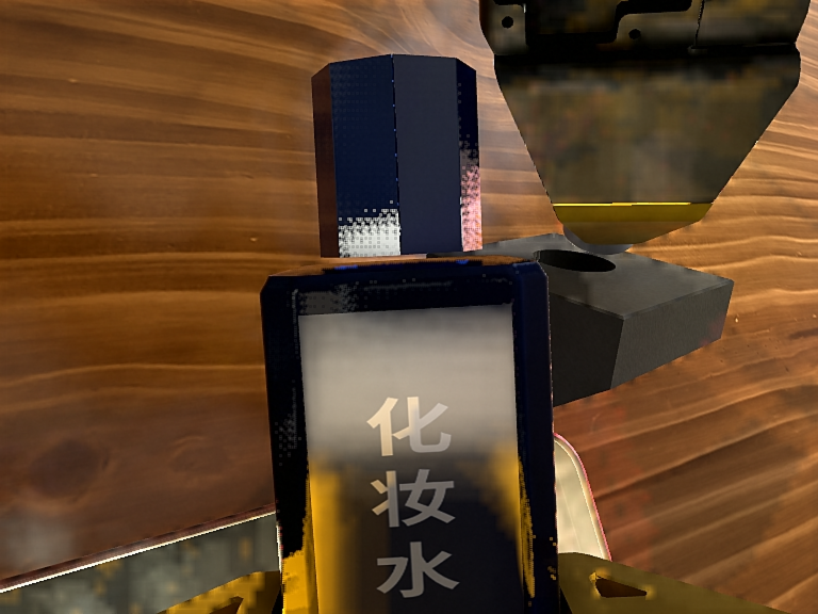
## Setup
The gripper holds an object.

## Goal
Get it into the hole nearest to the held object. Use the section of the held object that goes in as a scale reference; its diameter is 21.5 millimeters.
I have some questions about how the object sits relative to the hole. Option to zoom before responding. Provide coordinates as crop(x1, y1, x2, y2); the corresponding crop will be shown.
crop(510, 130, 740, 360)
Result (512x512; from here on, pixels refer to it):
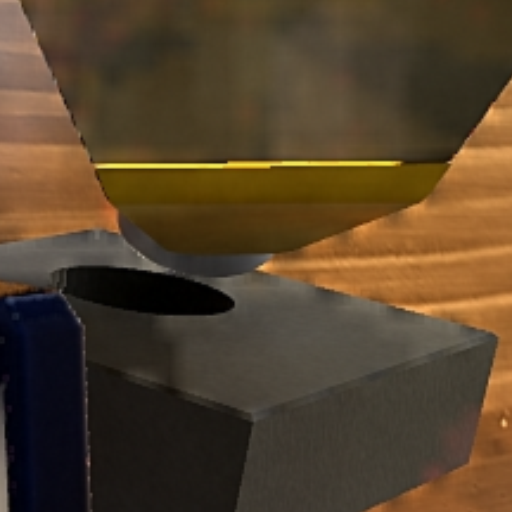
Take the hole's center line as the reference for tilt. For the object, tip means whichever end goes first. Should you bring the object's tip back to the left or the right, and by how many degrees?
The right, 2°
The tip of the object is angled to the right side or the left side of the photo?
It is angled to the left side.
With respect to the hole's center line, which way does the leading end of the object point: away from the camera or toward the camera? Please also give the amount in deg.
25 degrees away
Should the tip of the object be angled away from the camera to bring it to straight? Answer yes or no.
no
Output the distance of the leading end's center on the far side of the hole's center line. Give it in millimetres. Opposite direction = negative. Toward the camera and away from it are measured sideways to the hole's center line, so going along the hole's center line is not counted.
-0.9
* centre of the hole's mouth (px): [140, 289]
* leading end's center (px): [196, 229]
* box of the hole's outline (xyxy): [47, 265, 234, 316]
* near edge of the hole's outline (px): [135, 311]
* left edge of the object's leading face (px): [116, 215]
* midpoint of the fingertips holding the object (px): [233, 186]
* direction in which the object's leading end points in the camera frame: [-0.02, 0.73, 0.68]
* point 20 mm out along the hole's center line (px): [164, 145]
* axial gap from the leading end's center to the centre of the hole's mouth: 9.5 mm
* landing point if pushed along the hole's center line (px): [184, 298]
